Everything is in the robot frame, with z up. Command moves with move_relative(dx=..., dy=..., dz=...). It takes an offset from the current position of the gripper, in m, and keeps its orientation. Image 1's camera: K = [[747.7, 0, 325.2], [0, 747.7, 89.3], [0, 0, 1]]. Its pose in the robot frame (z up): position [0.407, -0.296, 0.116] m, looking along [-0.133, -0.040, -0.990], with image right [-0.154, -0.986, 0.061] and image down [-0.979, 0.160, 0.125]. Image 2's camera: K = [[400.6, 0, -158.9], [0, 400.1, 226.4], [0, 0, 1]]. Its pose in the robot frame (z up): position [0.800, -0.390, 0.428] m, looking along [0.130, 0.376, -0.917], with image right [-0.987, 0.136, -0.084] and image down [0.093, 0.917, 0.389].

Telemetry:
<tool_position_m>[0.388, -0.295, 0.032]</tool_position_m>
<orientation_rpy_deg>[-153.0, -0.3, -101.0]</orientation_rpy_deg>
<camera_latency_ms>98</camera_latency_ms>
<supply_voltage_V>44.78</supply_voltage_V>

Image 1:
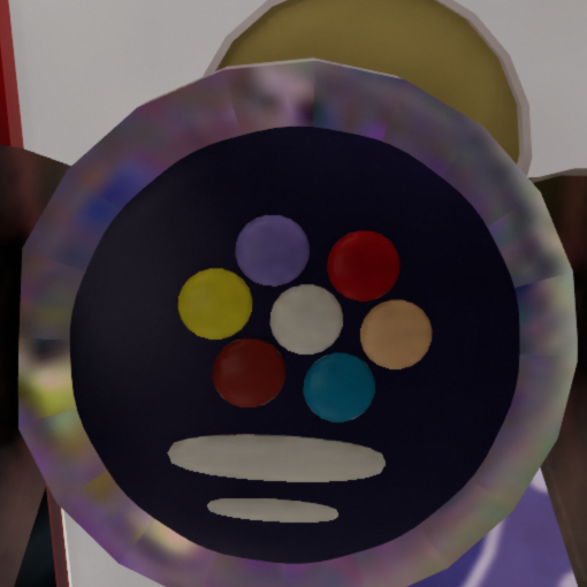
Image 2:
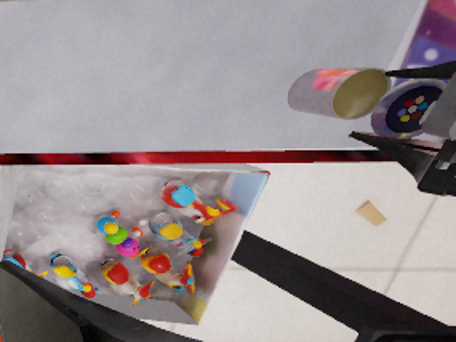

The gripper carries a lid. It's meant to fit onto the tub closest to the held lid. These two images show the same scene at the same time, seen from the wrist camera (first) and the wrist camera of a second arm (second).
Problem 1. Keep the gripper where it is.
move_relative(dx=0.000, dy=0.000, dz=0.000)
